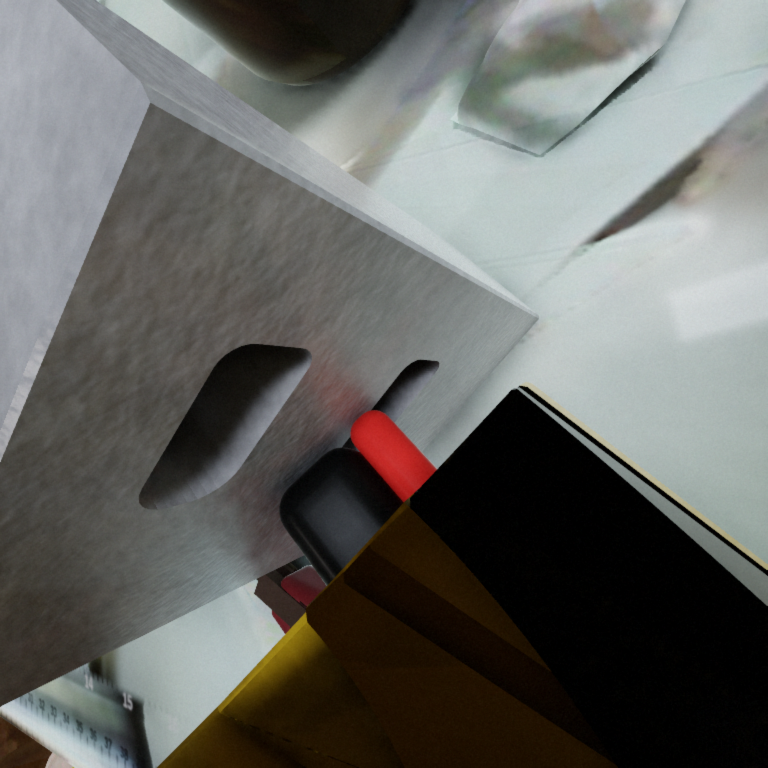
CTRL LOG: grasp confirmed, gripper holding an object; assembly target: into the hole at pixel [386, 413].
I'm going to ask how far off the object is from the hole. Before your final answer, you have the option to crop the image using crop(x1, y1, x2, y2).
crop(150, 200, 550, 600)
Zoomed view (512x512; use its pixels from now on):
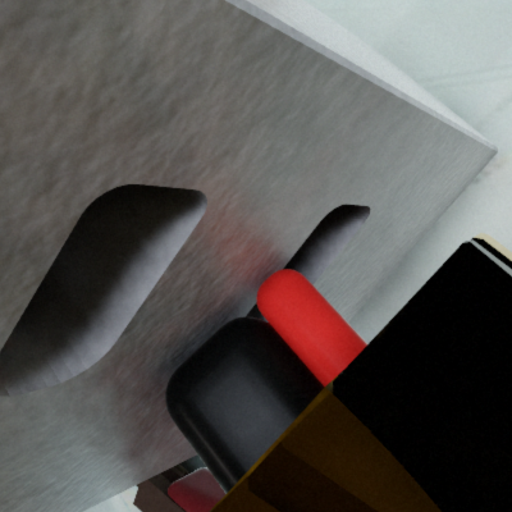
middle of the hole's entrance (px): [302, 272]
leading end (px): [229, 326]
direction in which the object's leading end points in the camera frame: [-0.65, -0.68, 0.35]
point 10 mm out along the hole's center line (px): [360, 335]

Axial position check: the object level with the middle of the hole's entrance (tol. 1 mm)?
yes
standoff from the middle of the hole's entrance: 0.5 mm
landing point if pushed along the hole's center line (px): [226, 322]

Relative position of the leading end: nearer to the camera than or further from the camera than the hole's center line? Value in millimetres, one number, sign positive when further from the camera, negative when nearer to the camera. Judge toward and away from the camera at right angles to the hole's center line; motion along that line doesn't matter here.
-4.4

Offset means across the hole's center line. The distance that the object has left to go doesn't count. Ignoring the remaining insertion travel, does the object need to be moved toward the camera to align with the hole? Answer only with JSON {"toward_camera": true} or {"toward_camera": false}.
{"toward_camera": false}

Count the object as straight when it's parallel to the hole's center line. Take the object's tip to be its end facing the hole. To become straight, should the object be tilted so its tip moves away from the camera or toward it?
It should be tilted so its tip moves away from the camera.

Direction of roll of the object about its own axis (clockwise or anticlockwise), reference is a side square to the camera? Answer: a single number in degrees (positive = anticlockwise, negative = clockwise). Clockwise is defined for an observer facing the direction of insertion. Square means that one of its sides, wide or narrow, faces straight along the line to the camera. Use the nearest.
9

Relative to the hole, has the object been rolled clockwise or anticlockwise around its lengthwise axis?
clockwise
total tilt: 2°
